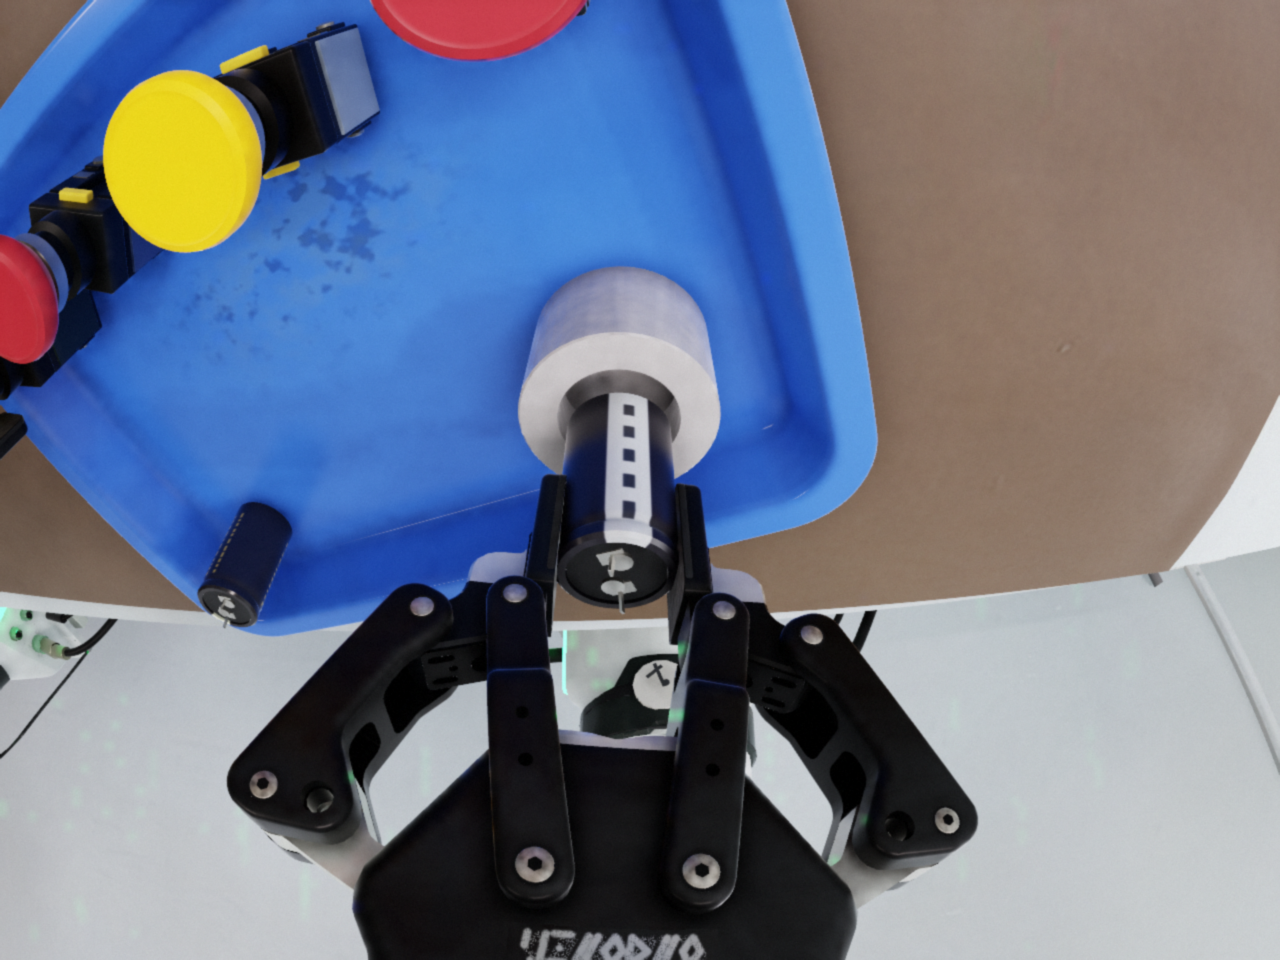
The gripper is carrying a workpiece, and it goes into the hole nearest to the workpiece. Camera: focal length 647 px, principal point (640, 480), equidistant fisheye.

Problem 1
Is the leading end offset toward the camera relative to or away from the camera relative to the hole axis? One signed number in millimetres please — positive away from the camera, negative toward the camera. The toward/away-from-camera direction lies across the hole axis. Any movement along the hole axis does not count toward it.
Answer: 4
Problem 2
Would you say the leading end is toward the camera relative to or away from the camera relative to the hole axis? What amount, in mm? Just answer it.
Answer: 4 mm away
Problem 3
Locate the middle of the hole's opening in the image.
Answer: (618, 420)
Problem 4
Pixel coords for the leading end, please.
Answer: (618, 432)
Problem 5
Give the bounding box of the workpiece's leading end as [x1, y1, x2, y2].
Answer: [567, 390, 670, 469]
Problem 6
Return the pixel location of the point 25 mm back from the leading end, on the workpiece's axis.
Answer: (618, 493)
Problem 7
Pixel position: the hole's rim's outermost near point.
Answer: (620, 369)
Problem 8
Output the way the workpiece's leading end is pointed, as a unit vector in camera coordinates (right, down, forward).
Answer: [-0.01, -0.70, 0.71]
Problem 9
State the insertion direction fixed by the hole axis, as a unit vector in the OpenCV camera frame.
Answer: [-0.01, -0.69, 0.72]
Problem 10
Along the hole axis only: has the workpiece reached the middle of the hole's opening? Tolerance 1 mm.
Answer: yes
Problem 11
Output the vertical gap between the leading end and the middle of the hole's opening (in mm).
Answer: 1
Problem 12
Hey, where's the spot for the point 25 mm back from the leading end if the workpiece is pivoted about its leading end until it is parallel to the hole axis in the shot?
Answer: (617, 492)
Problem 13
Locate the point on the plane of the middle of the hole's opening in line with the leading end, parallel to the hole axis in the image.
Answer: (619, 430)
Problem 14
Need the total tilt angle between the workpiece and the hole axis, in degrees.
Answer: 0.9
